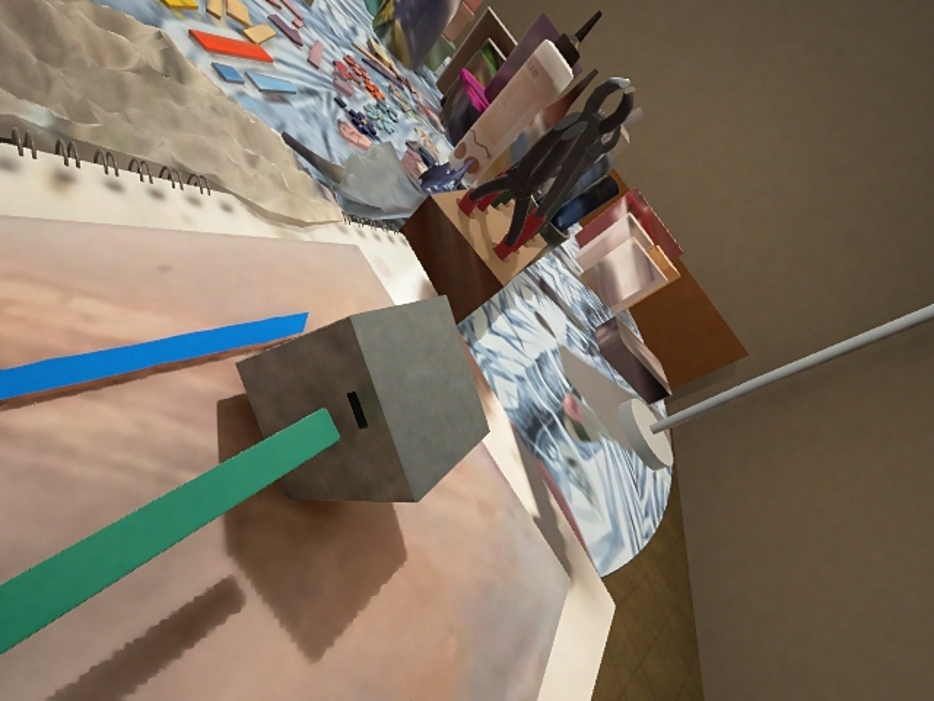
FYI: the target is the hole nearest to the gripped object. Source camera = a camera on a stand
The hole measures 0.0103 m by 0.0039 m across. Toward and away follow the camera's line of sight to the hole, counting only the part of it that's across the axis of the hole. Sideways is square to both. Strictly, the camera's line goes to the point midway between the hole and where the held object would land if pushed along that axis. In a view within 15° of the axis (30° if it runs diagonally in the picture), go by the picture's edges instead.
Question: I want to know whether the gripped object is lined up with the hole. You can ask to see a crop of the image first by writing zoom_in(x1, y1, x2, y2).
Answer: zoom_in(240, 360, 400, 520)
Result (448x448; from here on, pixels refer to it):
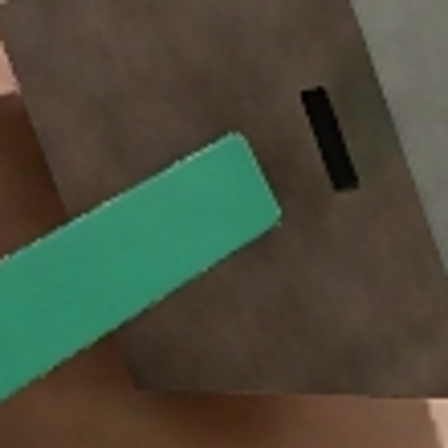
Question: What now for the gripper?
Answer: Swing the gripped object's back end 4° toward the top of the picture and 10° toward the viewer, pivoting on its leading end. Twist it 11° clockwise, as seen from its back end. Move the gripped object 2 mm toward the viewer. Then push it straight in.
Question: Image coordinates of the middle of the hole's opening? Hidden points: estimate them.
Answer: x=329, y=140
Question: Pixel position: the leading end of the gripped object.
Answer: x=261, y=174
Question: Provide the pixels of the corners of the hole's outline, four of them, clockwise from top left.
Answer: x=298, y=91, x=324, y=85, x=361, y=189, x=334, y=193
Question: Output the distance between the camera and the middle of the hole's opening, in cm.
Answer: 10.0 cm
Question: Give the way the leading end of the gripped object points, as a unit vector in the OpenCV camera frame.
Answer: [0.59, -0.36, 0.72]
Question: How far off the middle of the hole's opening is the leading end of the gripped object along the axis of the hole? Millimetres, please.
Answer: 6 mm
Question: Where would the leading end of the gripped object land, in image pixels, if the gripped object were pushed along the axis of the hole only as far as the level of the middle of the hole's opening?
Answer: x=314, y=147
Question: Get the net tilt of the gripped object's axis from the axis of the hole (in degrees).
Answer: 11
